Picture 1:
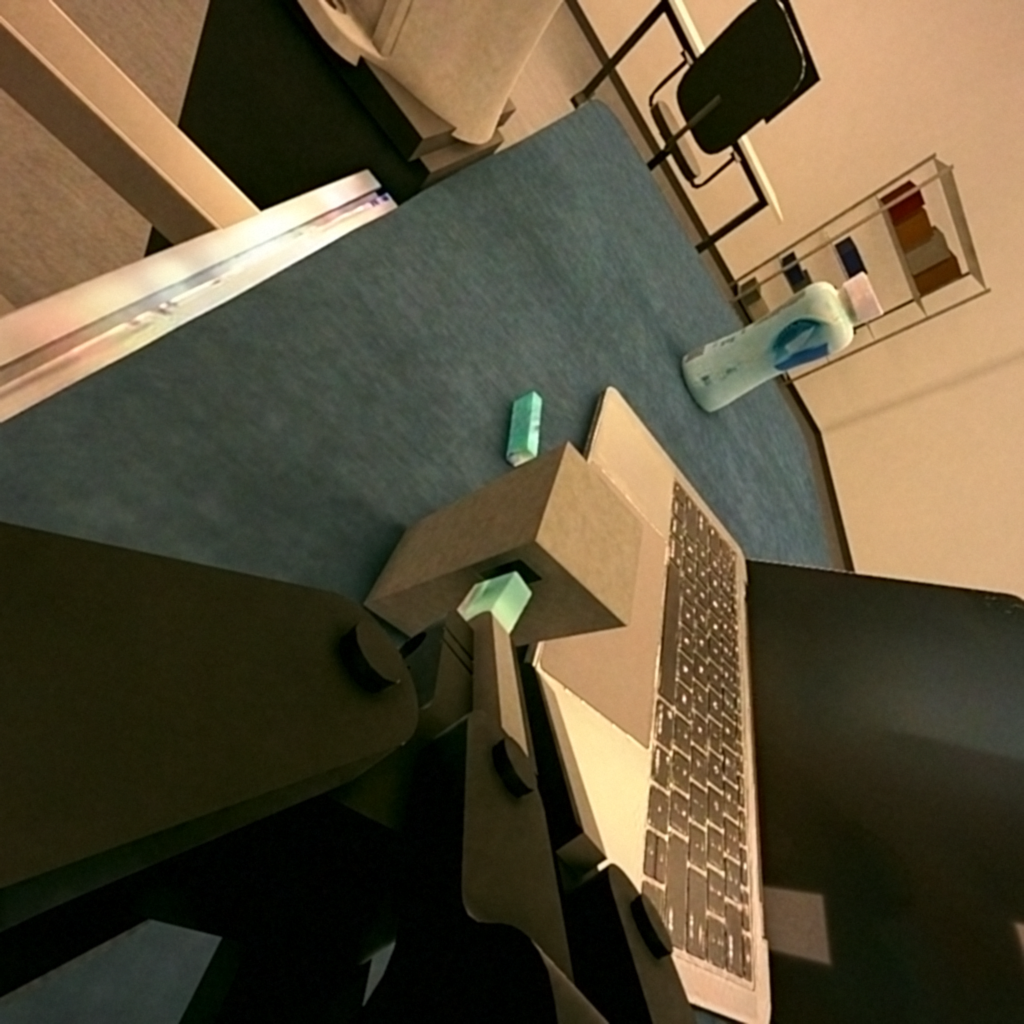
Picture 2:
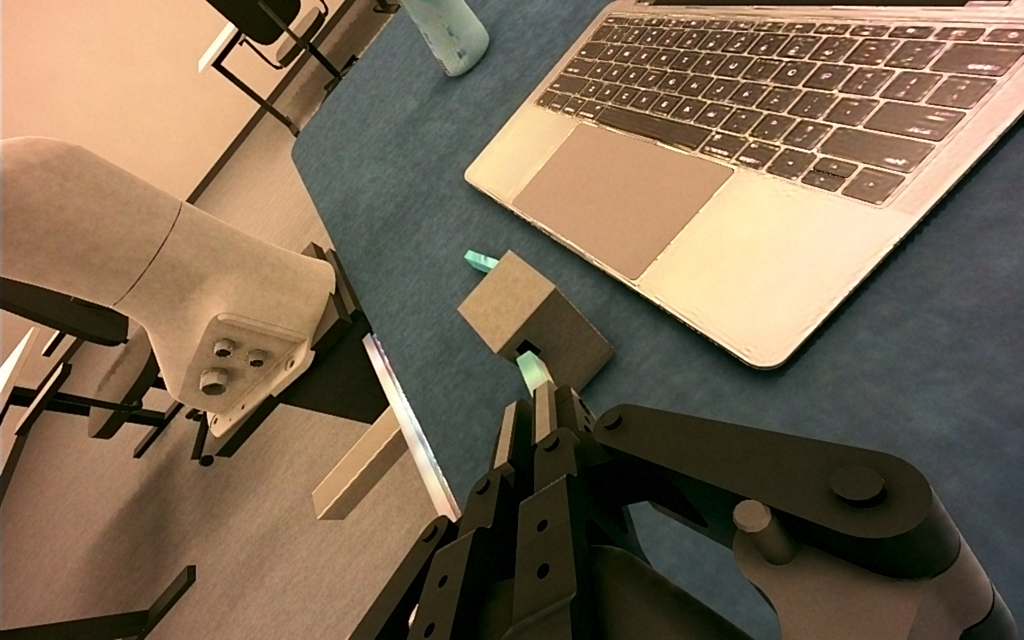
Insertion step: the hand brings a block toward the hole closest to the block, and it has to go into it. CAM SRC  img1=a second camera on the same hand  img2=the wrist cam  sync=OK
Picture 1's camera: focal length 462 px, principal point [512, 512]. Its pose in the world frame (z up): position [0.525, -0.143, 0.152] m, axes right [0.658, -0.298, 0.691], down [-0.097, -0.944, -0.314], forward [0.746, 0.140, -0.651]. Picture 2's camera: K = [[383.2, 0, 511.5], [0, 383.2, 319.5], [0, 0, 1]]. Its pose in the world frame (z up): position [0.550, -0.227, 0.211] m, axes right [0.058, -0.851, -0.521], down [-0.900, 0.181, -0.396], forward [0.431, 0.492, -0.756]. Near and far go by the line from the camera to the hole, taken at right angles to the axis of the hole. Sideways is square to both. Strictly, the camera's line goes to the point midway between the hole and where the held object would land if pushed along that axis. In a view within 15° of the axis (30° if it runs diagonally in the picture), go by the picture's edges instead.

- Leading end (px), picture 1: [503, 588]
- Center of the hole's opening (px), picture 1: [509, 576]
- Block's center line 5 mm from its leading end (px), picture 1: [494, 601]
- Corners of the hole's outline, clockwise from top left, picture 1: [477, 573], [519, 558], [543, 579], [500, 592]
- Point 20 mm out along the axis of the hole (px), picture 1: [485, 644]
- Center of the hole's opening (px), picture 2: [527, 352]
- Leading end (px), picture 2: [530, 360]
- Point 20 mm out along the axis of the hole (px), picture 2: [553, 379]
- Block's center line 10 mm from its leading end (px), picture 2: [538, 378]
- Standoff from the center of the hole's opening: 5 mm
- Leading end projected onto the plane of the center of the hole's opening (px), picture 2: [523, 353]
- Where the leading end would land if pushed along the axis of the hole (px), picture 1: [508, 571]
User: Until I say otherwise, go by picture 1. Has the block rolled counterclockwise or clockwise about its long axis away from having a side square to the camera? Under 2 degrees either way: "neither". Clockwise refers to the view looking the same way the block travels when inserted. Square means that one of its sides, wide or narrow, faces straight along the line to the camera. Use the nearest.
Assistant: Clockwise
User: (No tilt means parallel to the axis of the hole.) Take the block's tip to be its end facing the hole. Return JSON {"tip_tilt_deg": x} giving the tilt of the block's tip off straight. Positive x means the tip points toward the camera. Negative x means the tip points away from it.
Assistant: {"tip_tilt_deg": -12.3}
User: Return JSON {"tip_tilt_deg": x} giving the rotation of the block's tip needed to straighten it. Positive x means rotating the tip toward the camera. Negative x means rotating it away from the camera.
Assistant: {"tip_tilt_deg": 12.3}
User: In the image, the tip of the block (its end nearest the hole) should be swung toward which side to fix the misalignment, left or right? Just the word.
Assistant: left
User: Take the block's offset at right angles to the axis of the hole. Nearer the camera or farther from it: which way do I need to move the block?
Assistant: Farther from it.
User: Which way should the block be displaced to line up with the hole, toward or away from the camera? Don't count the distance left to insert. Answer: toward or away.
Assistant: away
